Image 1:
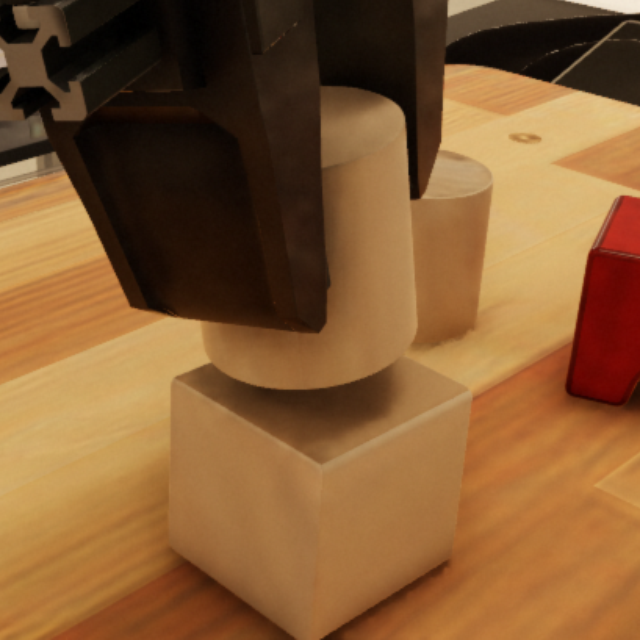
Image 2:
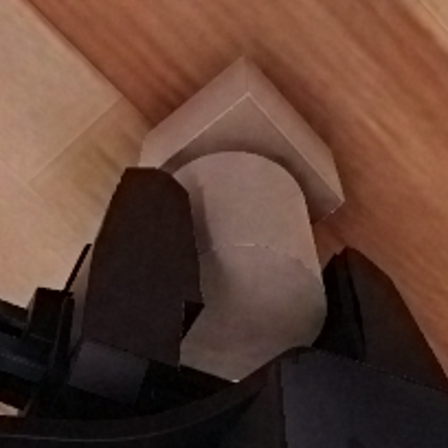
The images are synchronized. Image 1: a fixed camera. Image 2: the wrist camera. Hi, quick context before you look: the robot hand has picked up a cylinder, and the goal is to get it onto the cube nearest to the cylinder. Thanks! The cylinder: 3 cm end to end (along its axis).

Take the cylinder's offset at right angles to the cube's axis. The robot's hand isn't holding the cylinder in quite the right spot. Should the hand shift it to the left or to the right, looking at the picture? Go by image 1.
It should shift it to the right.

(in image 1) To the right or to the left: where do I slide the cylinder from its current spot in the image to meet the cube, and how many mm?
To the right, 2.0 mm

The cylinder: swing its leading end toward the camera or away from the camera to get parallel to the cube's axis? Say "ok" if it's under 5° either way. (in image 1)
ok

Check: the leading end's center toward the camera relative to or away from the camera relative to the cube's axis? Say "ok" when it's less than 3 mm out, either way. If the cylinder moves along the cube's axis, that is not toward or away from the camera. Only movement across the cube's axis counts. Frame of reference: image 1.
ok
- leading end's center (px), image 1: [309, 331]
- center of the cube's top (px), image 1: [321, 381]
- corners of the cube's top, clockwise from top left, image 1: [167, 374], [321, 312], [476, 387], [322, 466]
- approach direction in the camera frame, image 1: [-0.03, 0.90, 0.44]
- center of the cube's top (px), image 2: [240, 194]
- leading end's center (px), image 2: [229, 217]
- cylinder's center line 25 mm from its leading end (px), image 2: [237, 298]
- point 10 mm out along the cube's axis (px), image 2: [241, 216]
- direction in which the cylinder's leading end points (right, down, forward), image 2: [0.03, -0.39, 0.92]
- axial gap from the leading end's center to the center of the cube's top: 6.5 mm
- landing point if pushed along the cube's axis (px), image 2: [229, 203]
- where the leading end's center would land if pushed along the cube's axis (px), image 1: [307, 373]
